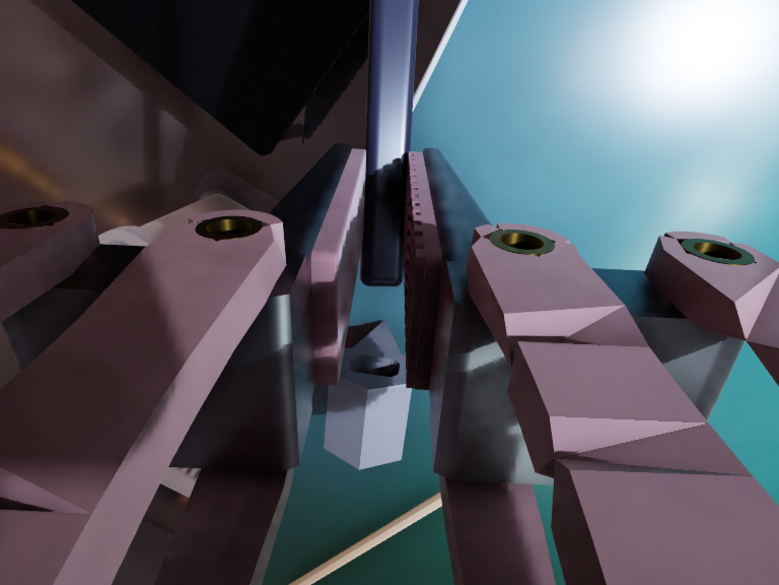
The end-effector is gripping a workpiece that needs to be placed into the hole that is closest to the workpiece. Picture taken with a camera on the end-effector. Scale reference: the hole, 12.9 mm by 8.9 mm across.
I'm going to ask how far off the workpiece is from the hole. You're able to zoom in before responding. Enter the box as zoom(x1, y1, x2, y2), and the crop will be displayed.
zoom(250, 140, 550, 440)
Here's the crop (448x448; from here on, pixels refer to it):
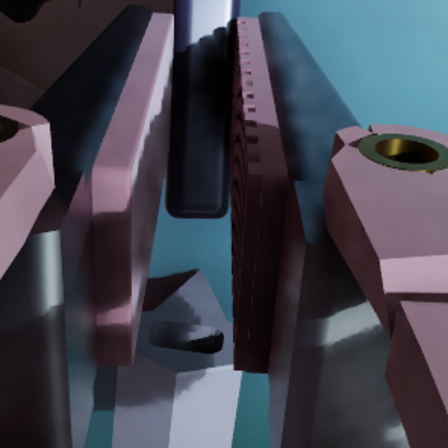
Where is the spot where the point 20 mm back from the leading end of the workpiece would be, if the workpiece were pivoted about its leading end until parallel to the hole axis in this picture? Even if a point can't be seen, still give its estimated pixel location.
[210, 90]
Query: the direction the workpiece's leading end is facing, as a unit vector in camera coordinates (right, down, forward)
[-0.05, 0.98, 0.20]
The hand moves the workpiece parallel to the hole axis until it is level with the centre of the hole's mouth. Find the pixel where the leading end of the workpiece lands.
[182, 337]
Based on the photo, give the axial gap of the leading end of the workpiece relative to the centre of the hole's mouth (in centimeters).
2.16
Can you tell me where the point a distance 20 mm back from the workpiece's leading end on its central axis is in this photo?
[202, 87]
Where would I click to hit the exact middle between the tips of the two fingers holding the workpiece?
[202, 83]
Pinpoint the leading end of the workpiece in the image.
[196, 217]
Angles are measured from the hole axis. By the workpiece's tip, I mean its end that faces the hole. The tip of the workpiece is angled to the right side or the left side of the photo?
It is angled to the right side.
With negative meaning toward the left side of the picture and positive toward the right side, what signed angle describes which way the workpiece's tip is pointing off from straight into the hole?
+4°
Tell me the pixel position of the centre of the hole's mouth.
[185, 336]
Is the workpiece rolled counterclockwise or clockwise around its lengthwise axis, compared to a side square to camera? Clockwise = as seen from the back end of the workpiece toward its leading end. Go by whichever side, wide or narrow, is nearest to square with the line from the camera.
Counterclockwise
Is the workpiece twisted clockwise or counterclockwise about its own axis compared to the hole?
Counterclockwise
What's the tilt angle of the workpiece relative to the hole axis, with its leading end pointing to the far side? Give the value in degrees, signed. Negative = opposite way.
-10
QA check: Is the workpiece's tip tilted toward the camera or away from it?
The tip is tilted 10° toward the camera.
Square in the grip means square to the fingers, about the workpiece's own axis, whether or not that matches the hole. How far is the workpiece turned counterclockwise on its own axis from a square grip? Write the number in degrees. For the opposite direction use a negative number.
+10
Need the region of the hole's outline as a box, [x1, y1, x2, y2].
[146, 320, 223, 353]
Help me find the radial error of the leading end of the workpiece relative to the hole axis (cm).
0.06
